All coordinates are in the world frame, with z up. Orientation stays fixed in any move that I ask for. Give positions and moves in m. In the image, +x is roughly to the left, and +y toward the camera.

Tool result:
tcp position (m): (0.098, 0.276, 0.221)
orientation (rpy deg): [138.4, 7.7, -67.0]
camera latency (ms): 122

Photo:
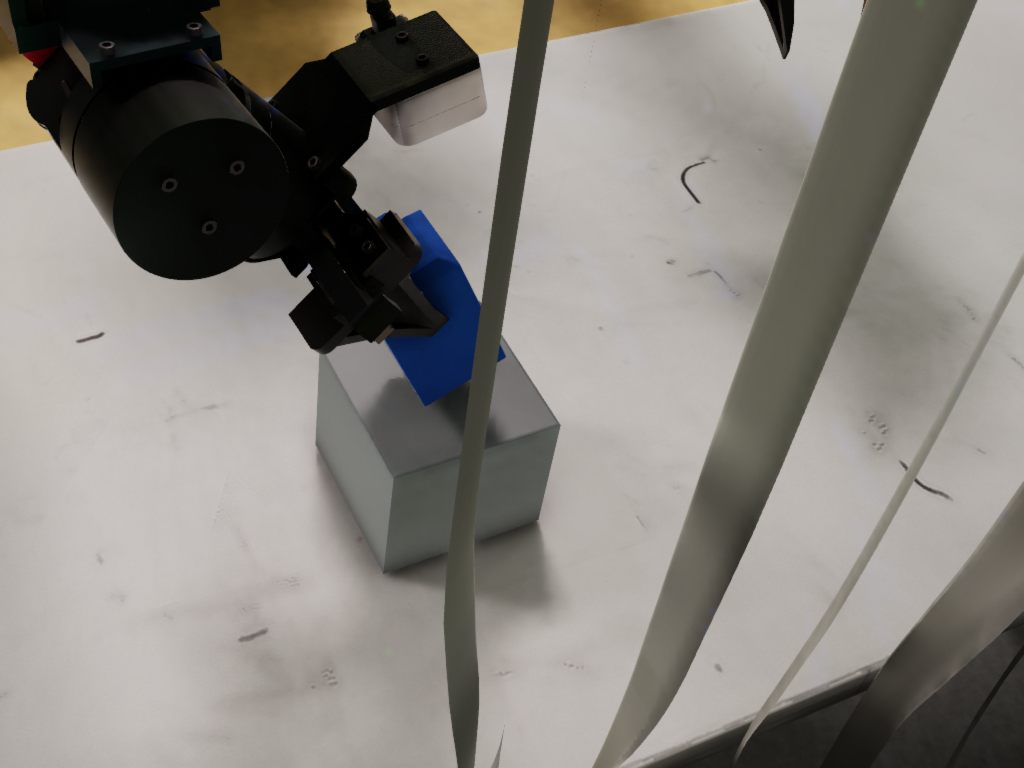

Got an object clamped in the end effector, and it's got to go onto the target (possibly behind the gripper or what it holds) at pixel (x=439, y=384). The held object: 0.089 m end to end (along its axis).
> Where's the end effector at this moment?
(0.098, 0.276, 0.221)
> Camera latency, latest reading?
122 ms
